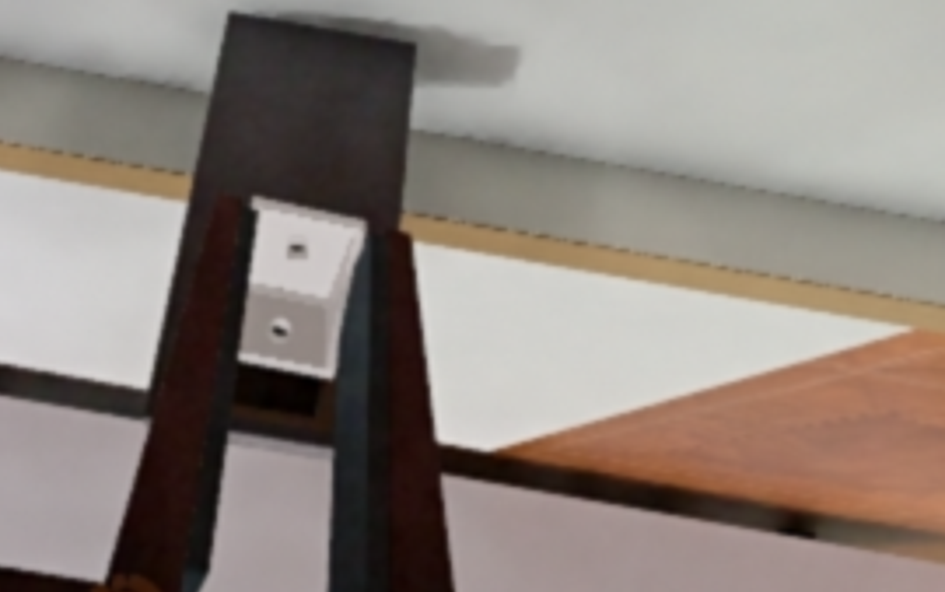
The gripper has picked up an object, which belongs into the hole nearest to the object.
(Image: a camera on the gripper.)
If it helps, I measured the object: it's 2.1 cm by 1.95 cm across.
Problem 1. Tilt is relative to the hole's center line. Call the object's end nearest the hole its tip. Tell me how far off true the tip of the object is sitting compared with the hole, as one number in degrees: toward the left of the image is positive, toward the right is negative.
9°

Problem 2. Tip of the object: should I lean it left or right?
Right.

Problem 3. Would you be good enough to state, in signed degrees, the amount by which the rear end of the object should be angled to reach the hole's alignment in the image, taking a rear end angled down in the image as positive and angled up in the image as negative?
+24°

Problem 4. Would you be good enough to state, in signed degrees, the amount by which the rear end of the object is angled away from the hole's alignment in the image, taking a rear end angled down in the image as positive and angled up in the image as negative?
-24°

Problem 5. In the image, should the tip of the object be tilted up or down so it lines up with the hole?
up

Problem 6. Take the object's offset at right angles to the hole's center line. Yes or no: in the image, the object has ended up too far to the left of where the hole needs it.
Yes
